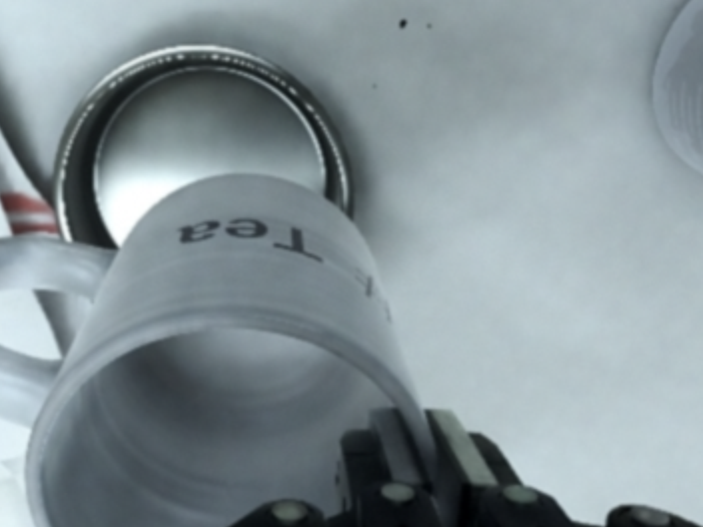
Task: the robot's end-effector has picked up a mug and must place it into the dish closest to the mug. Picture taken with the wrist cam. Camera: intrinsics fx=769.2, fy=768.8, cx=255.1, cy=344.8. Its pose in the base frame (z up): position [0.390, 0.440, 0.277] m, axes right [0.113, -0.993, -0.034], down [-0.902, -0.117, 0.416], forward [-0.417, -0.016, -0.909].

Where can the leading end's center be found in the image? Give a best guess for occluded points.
[245, 303]

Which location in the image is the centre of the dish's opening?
[202, 206]

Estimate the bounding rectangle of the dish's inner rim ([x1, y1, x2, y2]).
[65, 58, 338, 333]

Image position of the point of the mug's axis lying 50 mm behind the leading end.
[239, 386]

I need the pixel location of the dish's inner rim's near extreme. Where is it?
[233, 62]

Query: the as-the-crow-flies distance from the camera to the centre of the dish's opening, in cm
25.4 cm

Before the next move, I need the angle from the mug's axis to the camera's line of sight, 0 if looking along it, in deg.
24 degrees

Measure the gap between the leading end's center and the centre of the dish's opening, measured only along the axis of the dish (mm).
25.9 mm

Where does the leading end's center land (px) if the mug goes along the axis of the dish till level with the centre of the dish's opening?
[248, 274]

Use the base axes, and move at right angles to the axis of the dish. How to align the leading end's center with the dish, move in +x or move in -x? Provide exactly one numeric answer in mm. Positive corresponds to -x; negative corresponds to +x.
-21.5

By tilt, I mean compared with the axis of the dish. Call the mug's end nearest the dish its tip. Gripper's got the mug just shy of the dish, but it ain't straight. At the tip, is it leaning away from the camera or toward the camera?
Toward

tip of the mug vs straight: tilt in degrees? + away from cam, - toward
-3°

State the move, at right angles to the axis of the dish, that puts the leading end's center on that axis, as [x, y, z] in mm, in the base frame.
[21.5, 17.4, 0.0]

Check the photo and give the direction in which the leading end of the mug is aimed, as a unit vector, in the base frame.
[0.05, 0.02, -1.00]

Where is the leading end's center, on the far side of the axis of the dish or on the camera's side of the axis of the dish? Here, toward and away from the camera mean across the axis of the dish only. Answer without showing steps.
far side

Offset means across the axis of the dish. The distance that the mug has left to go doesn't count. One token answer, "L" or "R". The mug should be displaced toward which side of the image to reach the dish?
L

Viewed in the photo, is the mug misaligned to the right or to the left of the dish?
Right
